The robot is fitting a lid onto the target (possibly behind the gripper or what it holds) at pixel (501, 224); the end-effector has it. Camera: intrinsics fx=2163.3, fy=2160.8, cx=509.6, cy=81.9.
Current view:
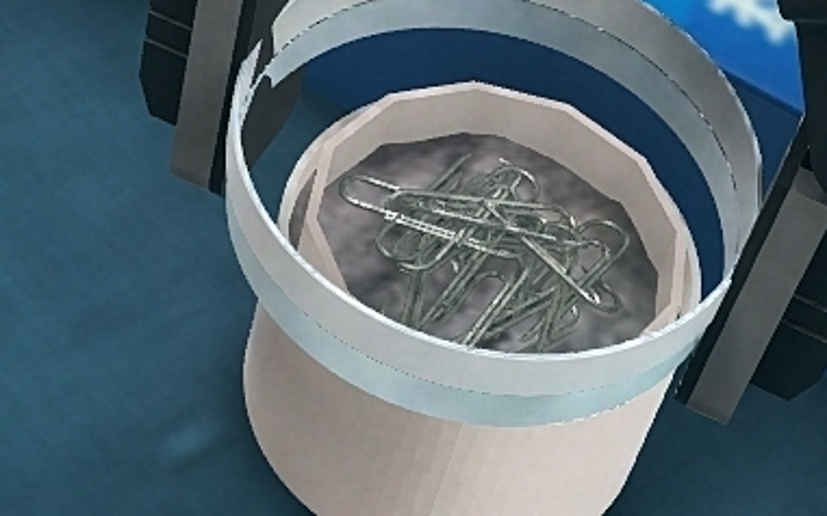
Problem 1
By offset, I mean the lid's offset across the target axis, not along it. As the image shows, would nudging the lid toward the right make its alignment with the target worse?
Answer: No
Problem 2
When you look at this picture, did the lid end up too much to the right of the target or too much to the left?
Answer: left
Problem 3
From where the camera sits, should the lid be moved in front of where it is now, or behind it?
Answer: behind
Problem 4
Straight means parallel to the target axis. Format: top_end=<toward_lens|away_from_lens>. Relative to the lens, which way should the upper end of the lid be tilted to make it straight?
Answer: top_end=away_from_lens
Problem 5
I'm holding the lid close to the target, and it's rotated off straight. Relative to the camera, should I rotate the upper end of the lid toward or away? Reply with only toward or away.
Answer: away
